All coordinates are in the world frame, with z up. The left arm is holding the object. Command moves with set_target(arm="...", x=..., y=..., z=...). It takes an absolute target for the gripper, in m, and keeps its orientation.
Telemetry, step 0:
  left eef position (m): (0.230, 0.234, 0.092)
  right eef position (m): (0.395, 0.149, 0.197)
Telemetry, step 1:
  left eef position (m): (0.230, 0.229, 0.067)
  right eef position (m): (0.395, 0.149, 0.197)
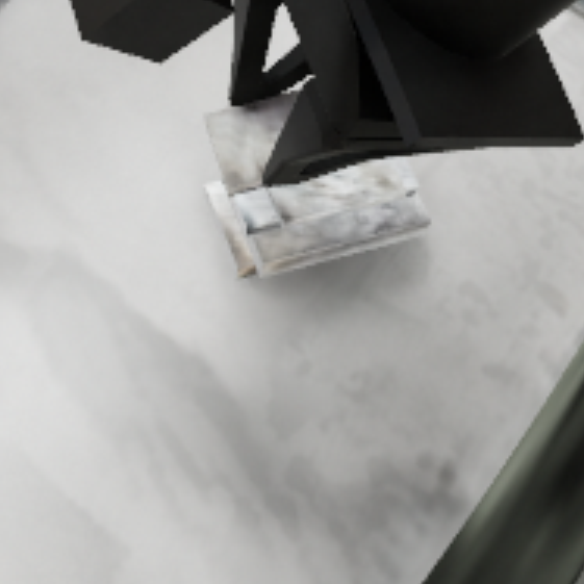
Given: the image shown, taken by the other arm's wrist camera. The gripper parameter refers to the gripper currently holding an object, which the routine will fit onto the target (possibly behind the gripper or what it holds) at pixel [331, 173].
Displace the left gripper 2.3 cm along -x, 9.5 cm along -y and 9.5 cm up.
set_target(arm="left", x=0.207, y=0.134, z=0.162)
